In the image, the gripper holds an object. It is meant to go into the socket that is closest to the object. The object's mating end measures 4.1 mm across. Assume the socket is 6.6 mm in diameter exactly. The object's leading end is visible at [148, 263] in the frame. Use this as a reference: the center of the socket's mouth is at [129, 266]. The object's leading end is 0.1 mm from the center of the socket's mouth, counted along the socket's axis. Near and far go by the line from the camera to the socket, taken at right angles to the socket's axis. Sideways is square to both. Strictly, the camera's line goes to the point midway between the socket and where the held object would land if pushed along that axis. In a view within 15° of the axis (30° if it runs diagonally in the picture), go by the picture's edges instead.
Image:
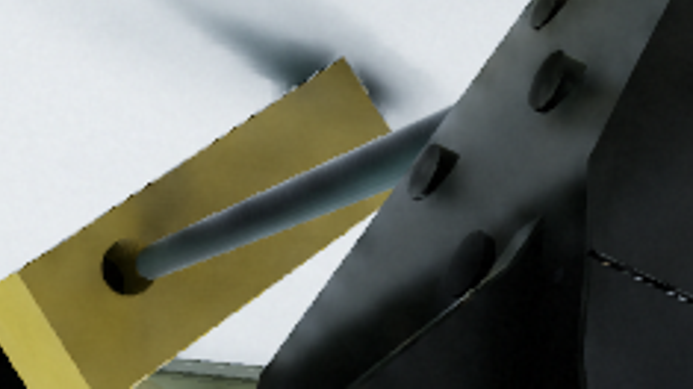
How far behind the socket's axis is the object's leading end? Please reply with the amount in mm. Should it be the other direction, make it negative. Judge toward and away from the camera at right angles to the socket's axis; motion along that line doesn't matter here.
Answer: 2.1

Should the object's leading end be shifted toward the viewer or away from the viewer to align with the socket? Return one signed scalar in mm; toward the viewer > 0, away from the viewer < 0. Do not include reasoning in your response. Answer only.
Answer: 2.1

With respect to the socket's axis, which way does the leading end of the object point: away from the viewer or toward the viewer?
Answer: Toward

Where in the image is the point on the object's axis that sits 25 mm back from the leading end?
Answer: [232, 228]

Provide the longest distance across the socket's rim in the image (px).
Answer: 58 px

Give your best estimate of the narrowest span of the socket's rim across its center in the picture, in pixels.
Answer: 56 px

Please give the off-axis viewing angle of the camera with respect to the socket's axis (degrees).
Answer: 17°

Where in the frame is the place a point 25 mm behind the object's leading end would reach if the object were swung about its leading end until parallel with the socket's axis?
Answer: [215, 228]

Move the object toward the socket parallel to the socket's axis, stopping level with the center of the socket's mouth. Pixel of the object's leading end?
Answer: [148, 263]
